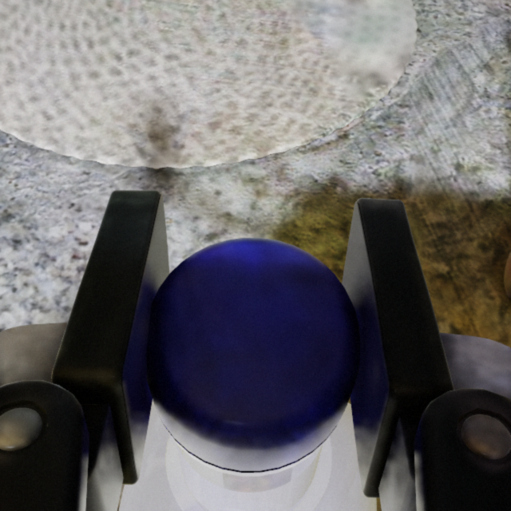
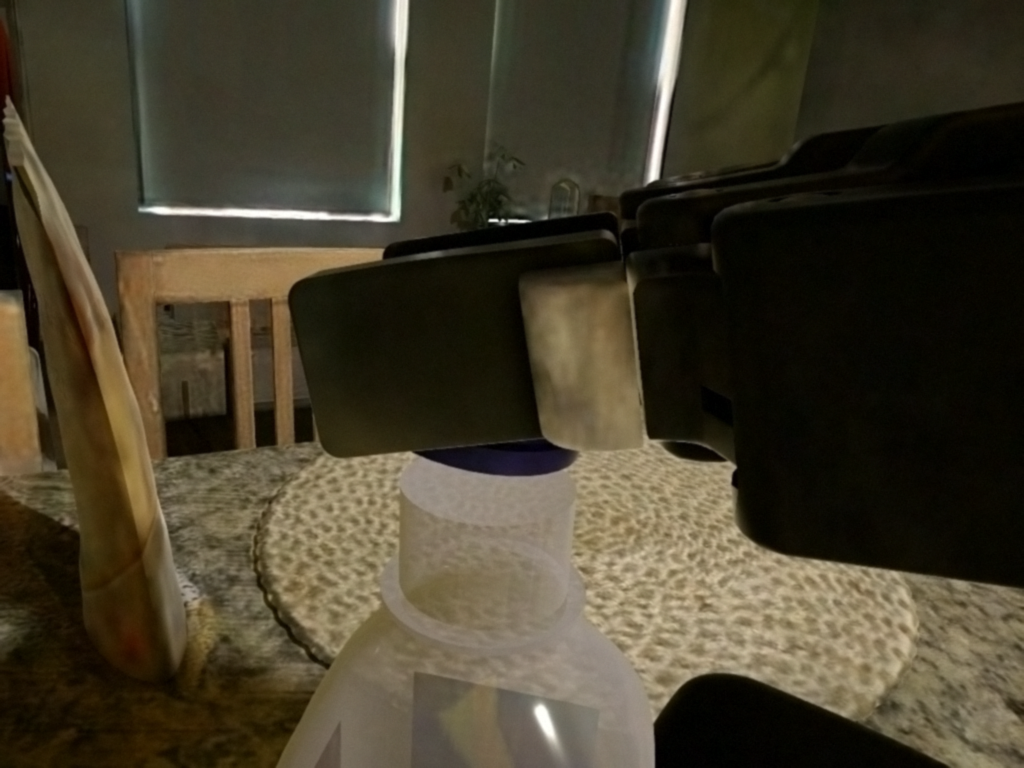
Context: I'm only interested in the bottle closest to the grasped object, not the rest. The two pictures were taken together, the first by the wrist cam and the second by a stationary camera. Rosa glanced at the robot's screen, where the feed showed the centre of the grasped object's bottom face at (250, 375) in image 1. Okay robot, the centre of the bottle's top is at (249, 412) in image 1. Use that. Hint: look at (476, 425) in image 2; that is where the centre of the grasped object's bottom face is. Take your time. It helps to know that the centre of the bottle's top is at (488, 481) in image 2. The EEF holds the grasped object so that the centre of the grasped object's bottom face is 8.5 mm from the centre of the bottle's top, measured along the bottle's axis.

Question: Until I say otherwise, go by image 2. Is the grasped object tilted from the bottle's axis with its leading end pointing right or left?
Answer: left
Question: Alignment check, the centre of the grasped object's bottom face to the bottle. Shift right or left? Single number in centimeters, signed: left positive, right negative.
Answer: -0.2
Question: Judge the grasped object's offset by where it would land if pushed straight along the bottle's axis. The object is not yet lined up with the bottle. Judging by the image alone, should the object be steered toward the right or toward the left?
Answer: Toward the right
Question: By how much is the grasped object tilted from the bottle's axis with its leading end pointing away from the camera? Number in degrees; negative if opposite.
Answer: 1.2
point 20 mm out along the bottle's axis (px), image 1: (251, 355)
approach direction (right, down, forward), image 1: [-0.02, 0.61, 0.79]
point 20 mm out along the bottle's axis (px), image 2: (499, 351)
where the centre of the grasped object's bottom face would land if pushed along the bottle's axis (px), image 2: (472, 479)
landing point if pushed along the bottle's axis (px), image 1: (250, 398)
